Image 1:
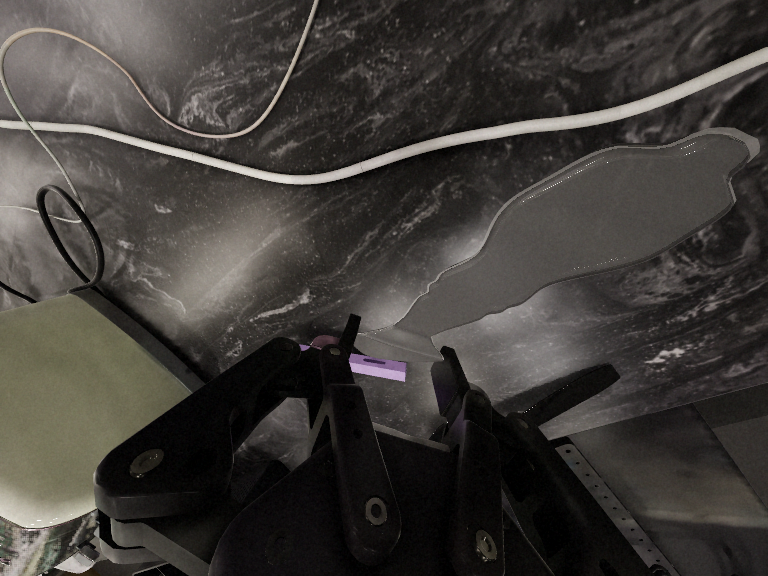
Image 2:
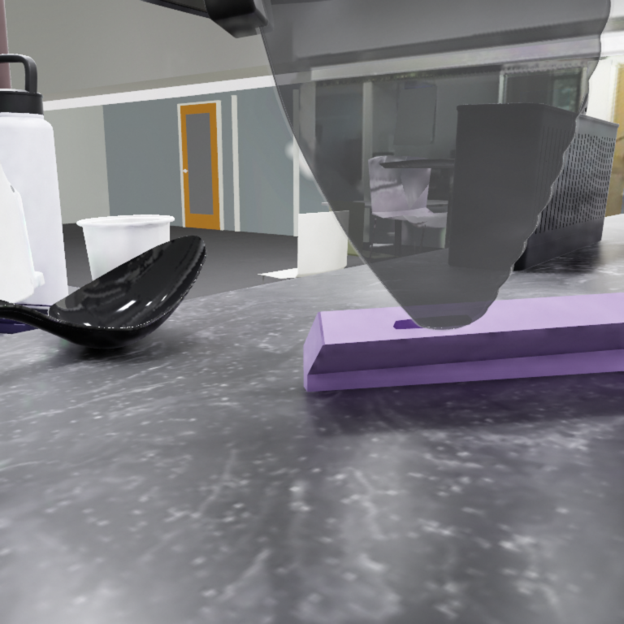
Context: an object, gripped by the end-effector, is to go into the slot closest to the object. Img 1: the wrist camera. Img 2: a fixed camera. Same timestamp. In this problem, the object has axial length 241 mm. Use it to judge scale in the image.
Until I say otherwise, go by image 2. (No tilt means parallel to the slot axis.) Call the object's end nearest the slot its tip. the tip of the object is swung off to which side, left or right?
right
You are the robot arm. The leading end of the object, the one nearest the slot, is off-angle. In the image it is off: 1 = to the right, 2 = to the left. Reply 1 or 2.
1
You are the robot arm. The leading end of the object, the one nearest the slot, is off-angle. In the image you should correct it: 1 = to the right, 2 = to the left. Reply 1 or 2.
2
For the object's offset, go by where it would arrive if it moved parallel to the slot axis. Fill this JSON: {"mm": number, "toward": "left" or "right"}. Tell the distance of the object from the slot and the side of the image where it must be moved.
{"mm": 4.3, "toward": "left"}
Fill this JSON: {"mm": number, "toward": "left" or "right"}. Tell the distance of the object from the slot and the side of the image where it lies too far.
{"mm": 4.3, "toward": "right"}
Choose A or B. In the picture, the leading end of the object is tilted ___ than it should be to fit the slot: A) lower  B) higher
A
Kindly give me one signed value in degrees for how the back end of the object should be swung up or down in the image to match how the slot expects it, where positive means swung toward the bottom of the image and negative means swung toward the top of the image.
+9.0°
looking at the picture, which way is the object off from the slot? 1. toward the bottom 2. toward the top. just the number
1
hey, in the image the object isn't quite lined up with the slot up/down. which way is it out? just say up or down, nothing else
down
